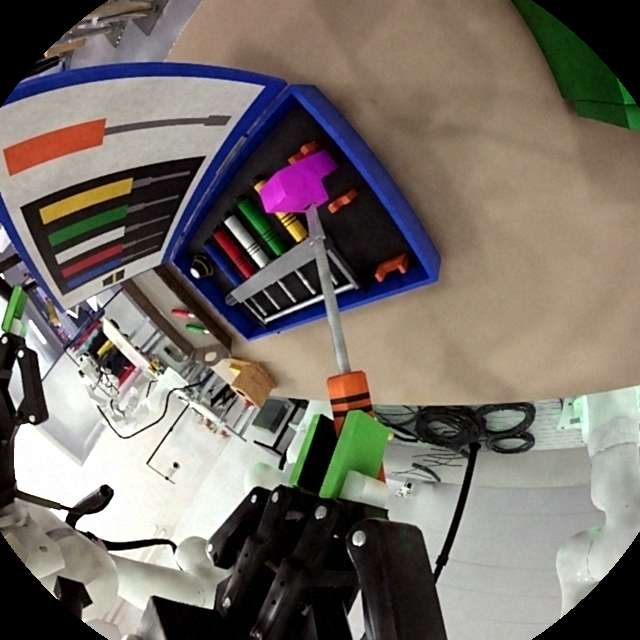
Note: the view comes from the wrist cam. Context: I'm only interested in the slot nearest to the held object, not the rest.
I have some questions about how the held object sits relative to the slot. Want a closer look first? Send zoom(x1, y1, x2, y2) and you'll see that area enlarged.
zoom(250, 150, 350, 250)
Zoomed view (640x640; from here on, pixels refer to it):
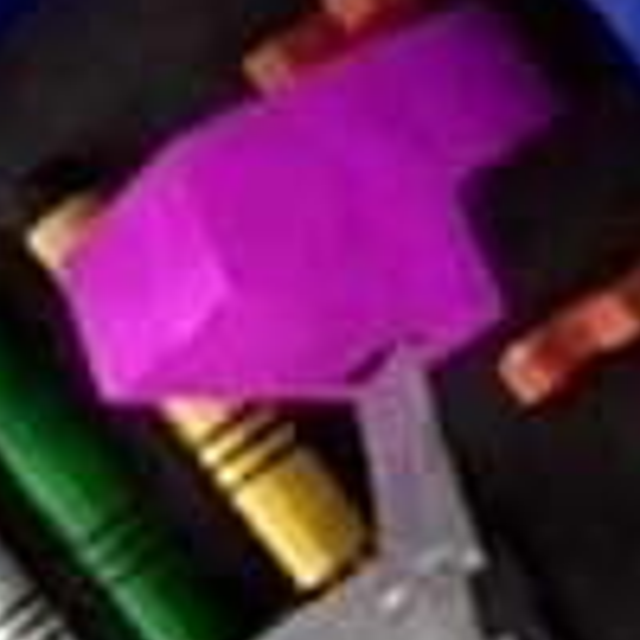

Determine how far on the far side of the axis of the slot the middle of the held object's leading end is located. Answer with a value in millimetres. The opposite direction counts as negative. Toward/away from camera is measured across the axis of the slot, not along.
-17.8

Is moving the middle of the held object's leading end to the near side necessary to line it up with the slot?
no

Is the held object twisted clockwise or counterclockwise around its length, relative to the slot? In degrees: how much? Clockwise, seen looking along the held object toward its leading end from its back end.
Unclear from this view: somewhere between 8.0° clockwise and 24.0° counterclockwise. A closer look or another angle would help.

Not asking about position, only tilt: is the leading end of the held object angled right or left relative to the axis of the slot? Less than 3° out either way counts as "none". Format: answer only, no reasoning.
right

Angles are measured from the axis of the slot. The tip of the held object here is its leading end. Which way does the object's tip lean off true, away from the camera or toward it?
Away

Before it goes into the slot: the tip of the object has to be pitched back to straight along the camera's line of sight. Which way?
Toward the lens
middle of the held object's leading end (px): [386, 368]
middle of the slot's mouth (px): [384, 358]
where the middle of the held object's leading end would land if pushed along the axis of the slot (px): [359, 301]
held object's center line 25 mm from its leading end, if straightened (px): [477, 601]
